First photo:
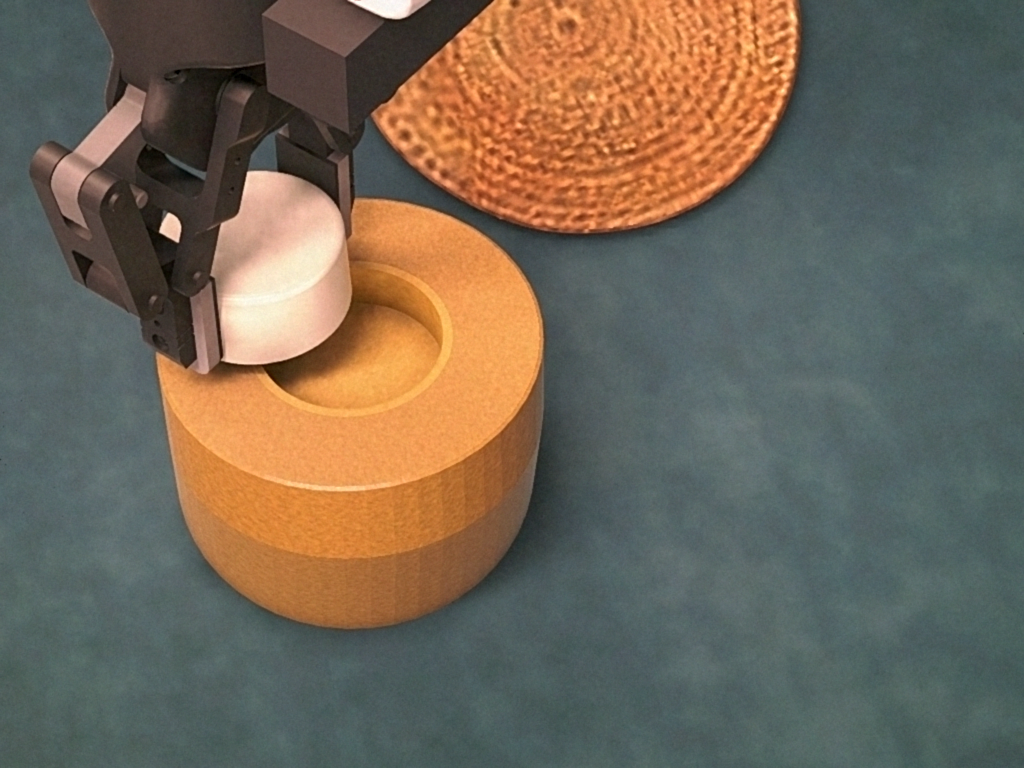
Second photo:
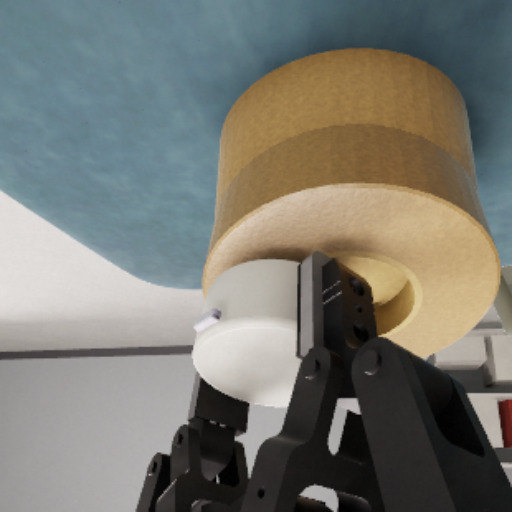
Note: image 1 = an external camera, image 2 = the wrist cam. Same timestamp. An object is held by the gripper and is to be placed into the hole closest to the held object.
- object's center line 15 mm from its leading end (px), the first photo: (254, 261)
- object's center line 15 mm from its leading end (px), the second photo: (274, 343)
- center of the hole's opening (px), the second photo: (343, 305)
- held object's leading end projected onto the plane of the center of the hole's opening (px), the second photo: (279, 290)
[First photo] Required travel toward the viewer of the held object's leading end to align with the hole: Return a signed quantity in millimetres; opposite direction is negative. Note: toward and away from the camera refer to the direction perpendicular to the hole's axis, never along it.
9.6
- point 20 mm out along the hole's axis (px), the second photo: (344, 347)
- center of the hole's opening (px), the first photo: (349, 337)
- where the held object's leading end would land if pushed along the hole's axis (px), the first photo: (262, 321)
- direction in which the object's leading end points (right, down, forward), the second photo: [0.10, -0.79, 0.60]
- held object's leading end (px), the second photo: (278, 311)
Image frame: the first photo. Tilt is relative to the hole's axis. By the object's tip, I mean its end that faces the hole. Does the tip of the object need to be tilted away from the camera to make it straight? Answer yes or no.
yes
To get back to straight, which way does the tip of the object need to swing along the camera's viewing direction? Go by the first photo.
Away from the camera
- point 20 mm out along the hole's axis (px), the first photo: (346, 292)
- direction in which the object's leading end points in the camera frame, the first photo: [0.04, 0.67, 0.74]
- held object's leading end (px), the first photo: (260, 297)
